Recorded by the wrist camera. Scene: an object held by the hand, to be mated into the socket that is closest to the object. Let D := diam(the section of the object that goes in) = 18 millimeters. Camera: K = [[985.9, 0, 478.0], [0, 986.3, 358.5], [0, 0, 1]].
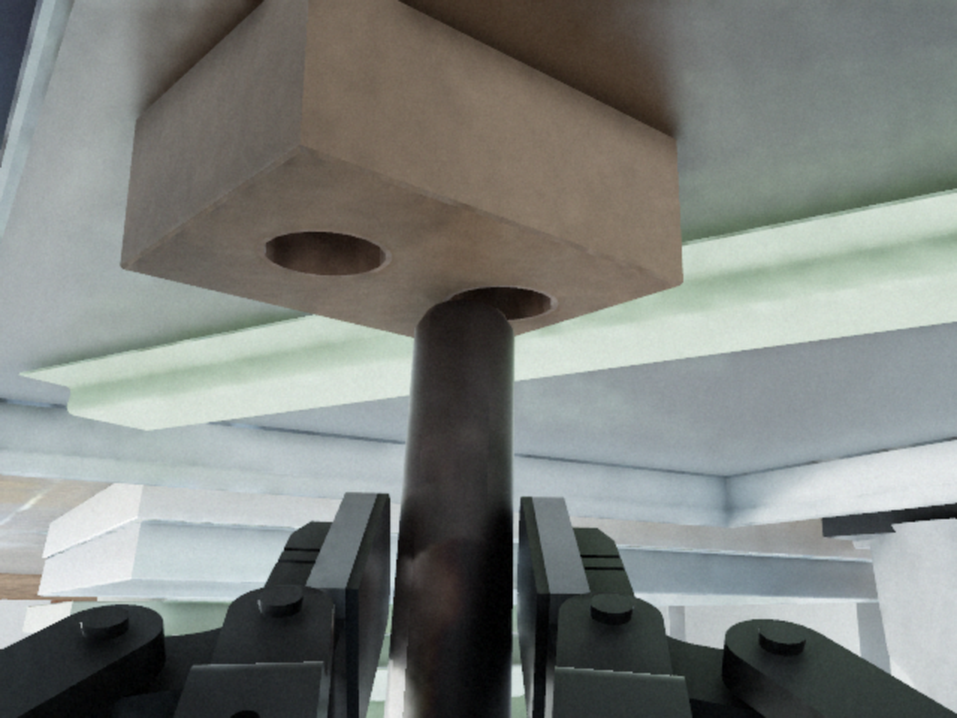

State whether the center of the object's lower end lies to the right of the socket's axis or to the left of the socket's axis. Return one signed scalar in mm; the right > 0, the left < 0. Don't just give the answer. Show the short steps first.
Leading end at (465, 321), socket at (500, 304)
Gap along the axis ≈ 3.4 mm
Pushed straight in, it lands at (465, 303)
Its miss has a component of 35.1 px to the left
Scale that way ≈ 5.56 px/mm
Offset = 35.1 / 5.56 = 6.3 mm
So: -6.3

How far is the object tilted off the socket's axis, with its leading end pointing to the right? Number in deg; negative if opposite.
1

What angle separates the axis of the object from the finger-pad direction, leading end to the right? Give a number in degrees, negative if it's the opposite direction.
1

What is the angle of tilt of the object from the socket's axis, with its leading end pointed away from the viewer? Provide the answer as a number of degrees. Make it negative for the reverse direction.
13

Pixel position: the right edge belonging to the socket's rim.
(553, 304)

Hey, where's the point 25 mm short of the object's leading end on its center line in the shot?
(459, 450)

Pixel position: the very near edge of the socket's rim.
(501, 286)

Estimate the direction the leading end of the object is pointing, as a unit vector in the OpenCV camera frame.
[0.03, -0.88, 0.47]

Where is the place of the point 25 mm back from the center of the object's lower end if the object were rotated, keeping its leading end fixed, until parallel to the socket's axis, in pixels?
(463, 460)
